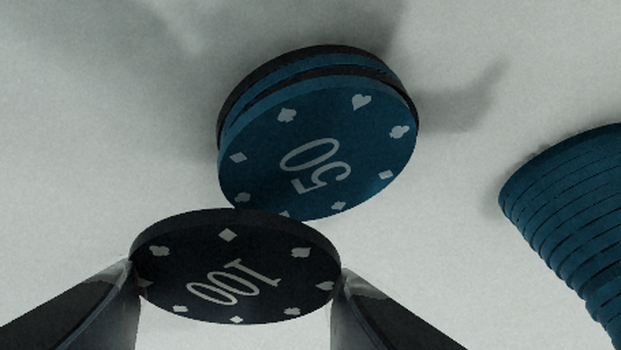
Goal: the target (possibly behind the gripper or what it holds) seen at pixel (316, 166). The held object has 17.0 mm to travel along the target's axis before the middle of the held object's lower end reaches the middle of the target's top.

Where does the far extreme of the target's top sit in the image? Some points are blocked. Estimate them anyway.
[320, 219]
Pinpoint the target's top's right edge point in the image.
[417, 141]
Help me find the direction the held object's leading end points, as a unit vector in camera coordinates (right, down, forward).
[0.06, -0.83, 0.56]
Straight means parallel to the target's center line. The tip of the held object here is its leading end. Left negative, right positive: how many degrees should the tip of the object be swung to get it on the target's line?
-10°
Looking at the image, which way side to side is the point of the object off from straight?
Right
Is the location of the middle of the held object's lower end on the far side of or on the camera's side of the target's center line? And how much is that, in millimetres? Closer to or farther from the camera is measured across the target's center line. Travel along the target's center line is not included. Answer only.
Far side, 2.2 mm
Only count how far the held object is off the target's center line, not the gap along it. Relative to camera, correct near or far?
Near
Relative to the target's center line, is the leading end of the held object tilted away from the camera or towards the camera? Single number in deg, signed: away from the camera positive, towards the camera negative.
3
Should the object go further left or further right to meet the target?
right
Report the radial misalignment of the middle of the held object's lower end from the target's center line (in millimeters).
19.7 mm
